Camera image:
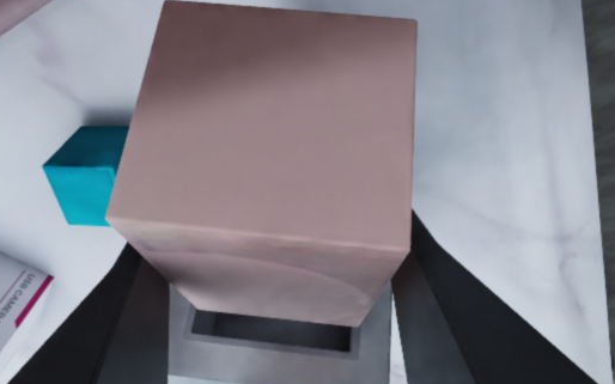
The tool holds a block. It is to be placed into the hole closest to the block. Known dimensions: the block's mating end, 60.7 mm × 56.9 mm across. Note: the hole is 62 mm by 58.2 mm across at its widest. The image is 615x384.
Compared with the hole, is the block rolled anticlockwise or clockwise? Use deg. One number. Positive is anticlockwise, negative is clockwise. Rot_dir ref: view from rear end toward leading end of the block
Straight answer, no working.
1

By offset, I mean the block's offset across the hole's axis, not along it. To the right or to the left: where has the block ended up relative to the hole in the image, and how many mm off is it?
To the right, 3.7 mm

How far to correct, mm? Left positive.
3.7 mm

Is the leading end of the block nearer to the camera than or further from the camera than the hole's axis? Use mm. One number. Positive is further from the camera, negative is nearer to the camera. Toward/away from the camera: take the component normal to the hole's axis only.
5.0

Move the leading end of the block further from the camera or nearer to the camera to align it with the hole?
nearer

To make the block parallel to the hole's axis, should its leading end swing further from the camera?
no

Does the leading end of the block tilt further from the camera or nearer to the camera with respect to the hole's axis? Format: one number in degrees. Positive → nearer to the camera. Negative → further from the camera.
-9
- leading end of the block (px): (286, 245)
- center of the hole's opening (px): (280, 272)
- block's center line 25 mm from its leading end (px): (284, 224)
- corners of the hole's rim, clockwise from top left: (221, 204), (361, 217), (351, 352), (190, 333)
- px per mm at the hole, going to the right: 2.5
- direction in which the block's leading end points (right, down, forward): [0.01, 0.38, 0.93]
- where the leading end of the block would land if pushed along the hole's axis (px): (288, 259)
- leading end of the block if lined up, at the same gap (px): (278, 258)
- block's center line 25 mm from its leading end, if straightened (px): (282, 214)
